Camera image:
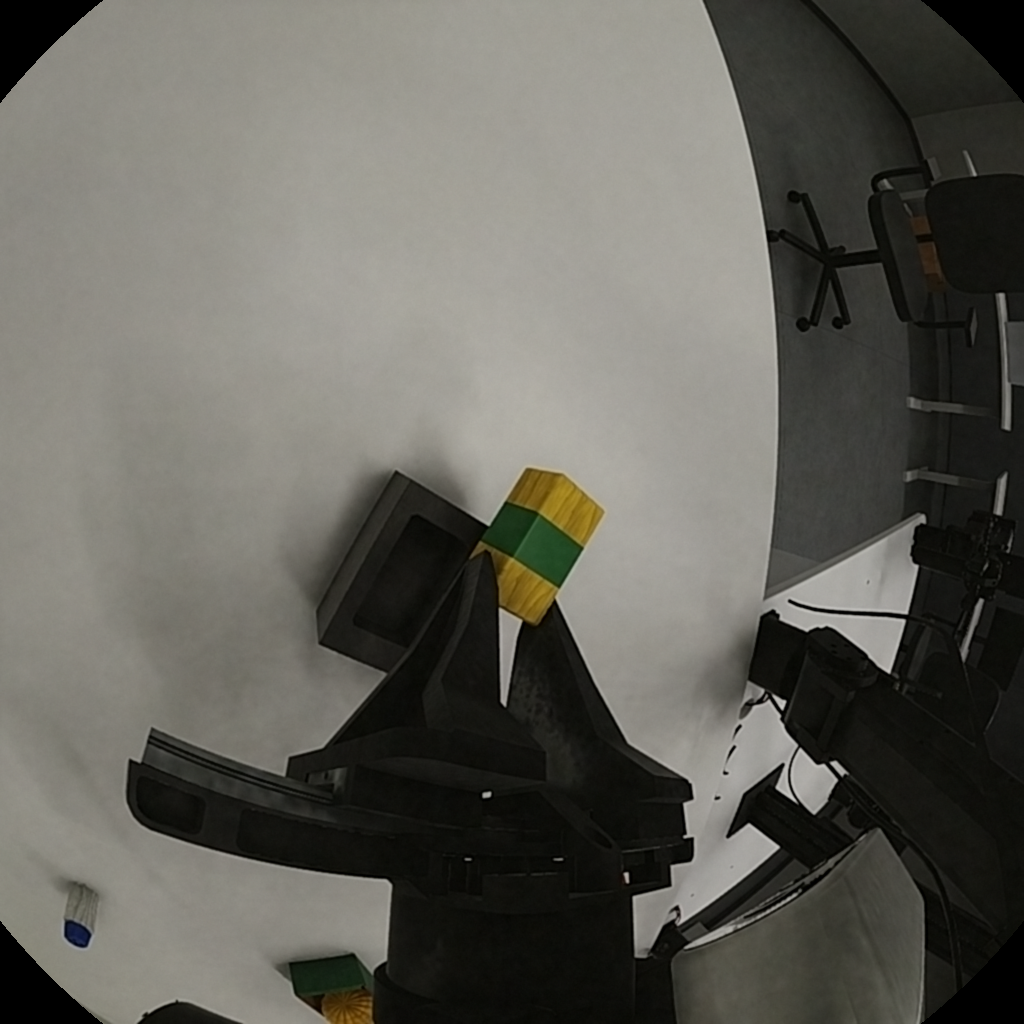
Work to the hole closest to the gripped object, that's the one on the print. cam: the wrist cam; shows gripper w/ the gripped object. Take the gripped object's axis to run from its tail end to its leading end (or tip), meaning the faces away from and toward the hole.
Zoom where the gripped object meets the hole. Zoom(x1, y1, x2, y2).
zoom(240, 220, 710, 690)
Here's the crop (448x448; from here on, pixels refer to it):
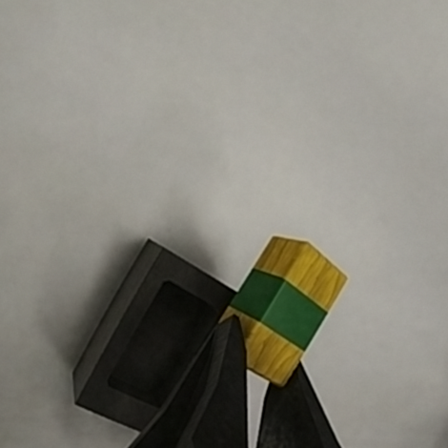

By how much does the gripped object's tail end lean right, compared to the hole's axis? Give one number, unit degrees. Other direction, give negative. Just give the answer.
5

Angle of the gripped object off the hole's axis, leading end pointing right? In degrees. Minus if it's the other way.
-5

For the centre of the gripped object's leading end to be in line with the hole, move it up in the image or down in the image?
down

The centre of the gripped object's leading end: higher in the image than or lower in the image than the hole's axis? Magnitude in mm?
higher, 16.5 mm

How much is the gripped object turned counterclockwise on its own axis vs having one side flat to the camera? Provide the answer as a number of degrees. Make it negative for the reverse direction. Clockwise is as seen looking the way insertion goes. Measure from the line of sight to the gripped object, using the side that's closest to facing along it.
-9

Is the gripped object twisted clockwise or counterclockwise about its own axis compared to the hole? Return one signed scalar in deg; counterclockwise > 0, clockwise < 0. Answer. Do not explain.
-3

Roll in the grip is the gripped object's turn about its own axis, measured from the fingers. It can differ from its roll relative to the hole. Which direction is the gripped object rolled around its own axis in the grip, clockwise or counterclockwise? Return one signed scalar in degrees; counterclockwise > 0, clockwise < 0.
0

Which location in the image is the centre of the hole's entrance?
(163, 347)

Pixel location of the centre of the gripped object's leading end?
(262, 302)

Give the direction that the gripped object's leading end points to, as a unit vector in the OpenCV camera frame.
[-0.50, -0.18, 0.85]

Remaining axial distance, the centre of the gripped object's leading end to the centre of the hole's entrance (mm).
11.1 mm

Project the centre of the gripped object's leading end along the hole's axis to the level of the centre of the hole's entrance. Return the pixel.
(250, 295)

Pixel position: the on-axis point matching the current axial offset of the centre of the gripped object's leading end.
(169, 358)

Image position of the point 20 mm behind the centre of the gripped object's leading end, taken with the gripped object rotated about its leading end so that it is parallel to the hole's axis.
(288, 316)
